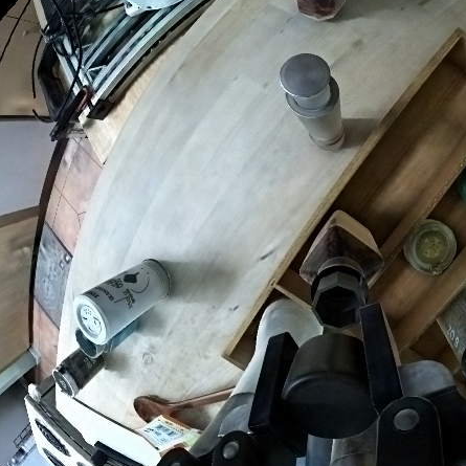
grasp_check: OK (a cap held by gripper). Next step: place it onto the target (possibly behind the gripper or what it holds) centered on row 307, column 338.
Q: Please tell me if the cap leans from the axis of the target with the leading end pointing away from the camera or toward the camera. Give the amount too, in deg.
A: 1° toward

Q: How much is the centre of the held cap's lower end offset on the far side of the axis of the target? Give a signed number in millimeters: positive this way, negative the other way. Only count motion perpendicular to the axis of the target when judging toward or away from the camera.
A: 5.9
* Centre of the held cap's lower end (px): (335, 368)
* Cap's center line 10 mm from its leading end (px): (333, 390)
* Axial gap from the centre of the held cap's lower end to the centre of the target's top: 32.2 mm
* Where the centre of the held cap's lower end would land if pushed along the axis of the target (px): (338, 320)
